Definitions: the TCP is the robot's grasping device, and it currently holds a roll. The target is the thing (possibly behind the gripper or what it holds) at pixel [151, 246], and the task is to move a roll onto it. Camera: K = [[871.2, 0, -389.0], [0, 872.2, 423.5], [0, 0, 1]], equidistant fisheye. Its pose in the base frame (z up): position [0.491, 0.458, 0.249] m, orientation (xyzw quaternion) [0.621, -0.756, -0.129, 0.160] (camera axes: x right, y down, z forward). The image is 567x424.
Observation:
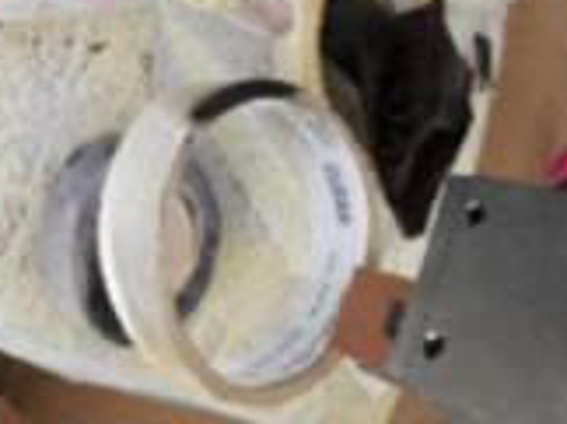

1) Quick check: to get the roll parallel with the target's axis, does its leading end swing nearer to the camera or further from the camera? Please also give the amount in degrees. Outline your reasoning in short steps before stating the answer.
Leading end at (222, 231)
20 mm back along its center line: (263, 240)
If it were straight, that would be at (266, 247)
The difference has a component of 4.5 px nearer to the camera
At about 2.23 px/mm, that's 4.5 / 2.23 = 2.0 mm
Its tail end leans asin(2.0 / 20) = 6° that way, so its leading end points further from the camera
=> Nearer, 6°
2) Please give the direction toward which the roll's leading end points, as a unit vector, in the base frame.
[-0.11, -0.07, -0.99]
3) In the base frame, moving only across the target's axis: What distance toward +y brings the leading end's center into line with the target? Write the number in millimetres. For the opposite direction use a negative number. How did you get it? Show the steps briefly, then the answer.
Move toward the bottom of the picture ≈ 12.8 mm, along [-0.93, 0.36, 0.00]
Move further from the camera ≈ -0.5 mm, along [-0.36, -0.93, 0.00]
y: 12.8 × 0.36 + -0.5 × -0.93 = 5.1 mm
=> 5.1
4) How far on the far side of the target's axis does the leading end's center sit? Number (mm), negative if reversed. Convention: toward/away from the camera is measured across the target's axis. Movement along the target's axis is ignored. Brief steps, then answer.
Leading end at (222, 231), target at (151, 246)
Gap along the axis ≈ 30.9 mm
Pushed straight on, it lands at (162, 210)
Its miss has a component of 1.1 px further from the camera
Scale that way ≈ 2.19 px/mm
Offset = 1.1 / 2.19 = 0.5 mm
=> 0.5
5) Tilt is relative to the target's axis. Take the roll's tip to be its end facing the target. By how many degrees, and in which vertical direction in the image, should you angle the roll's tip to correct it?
4° up
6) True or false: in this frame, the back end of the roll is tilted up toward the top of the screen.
True
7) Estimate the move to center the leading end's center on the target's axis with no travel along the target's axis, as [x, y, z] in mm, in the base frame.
[-11.8, 5.0, 0.0]
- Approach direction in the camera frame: [-0.08, -0.39, 0.92]
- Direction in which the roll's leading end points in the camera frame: [0.00, -0.31, 0.95]
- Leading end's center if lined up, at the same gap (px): (210, 270)
